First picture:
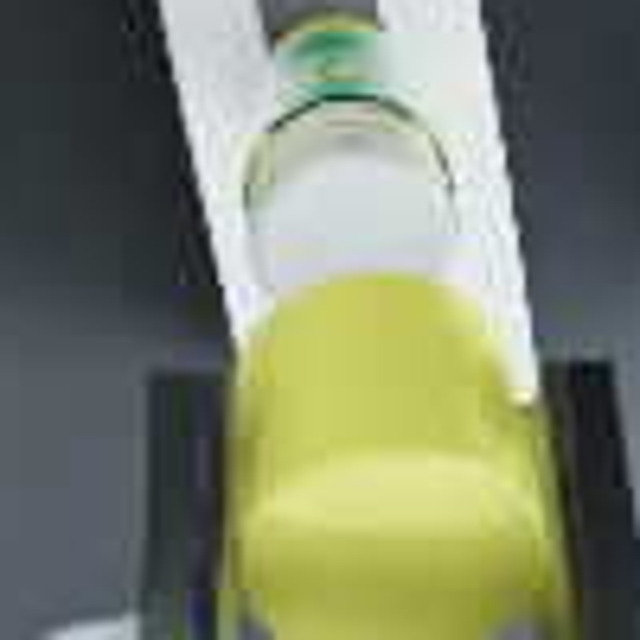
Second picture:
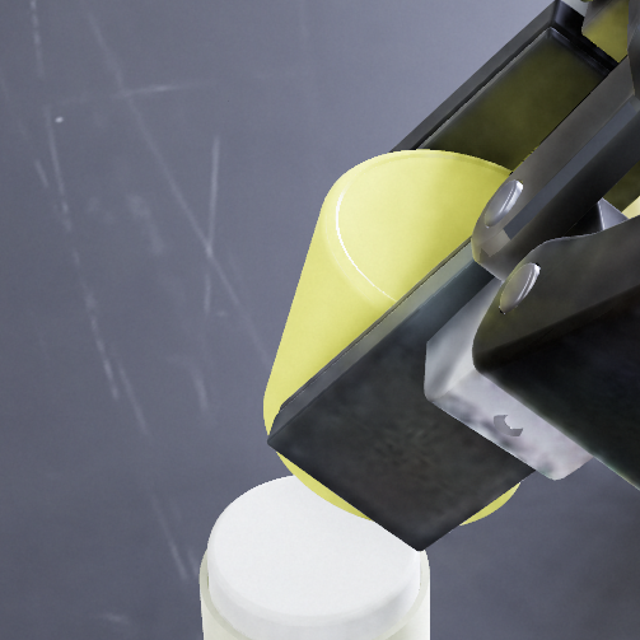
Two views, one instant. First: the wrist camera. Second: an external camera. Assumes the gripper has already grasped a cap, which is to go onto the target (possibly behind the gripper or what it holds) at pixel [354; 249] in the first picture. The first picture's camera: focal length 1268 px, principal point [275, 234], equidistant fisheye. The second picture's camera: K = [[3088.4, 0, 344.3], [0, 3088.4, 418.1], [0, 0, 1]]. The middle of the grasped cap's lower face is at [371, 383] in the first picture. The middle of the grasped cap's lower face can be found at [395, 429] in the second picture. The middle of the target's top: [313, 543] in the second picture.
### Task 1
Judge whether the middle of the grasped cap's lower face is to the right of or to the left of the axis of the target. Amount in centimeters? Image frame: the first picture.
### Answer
0.03 cm right
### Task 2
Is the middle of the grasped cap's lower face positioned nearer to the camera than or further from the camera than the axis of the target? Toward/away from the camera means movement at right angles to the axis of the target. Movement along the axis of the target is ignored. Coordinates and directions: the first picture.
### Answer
further
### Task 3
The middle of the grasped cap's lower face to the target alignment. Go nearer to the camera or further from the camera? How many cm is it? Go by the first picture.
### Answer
0.98 cm nearer
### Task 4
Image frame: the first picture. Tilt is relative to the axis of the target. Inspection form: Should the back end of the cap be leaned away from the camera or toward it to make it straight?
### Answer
The back end should be leaned 14° toward the camera.
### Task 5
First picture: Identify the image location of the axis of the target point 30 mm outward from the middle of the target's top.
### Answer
[364, 340]
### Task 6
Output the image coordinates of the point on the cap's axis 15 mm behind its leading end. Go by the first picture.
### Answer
[381, 473]
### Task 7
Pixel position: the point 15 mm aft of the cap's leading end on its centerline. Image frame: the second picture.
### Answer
[428, 334]
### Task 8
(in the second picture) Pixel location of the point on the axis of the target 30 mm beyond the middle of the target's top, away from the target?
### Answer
[305, 350]
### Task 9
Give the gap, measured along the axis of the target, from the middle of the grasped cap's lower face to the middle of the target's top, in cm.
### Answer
1.88
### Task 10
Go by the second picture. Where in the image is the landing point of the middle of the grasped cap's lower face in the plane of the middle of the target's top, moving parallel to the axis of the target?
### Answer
[397, 548]
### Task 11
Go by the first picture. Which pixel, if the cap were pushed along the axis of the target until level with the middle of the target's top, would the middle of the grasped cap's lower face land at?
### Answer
[365, 323]
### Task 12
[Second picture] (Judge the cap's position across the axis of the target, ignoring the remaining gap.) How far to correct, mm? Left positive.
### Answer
9.8 mm
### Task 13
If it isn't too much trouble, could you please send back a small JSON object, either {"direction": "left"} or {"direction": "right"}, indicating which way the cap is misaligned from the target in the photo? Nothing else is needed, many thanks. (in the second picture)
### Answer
{"direction": "right"}
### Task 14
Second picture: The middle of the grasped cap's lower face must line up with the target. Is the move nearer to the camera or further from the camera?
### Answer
further
